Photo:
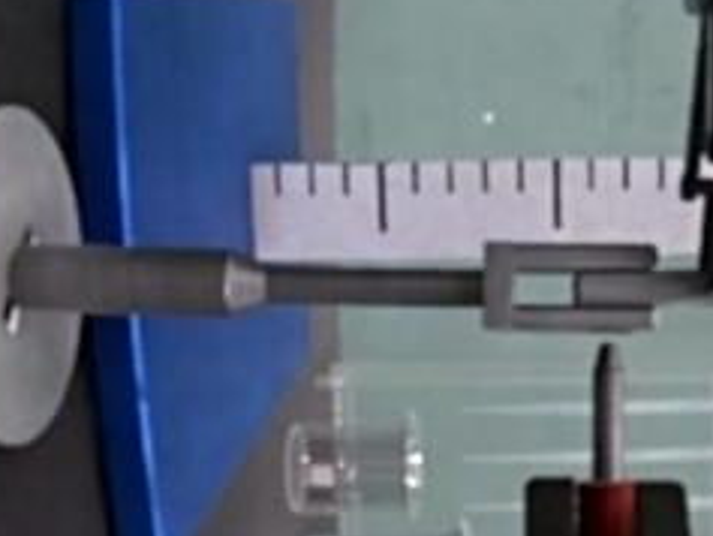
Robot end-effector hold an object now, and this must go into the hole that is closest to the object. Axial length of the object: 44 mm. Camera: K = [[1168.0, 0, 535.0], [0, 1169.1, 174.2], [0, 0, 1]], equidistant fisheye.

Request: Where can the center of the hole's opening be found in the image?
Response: (609, 331)
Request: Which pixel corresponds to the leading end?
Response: (608, 343)
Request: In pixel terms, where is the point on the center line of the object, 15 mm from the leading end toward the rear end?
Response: (607, 438)
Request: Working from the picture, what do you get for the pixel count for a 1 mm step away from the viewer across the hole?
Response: 0.4
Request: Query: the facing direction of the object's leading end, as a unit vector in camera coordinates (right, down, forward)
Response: [0.01, -0.98, 0.19]
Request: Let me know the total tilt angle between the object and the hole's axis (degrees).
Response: 0
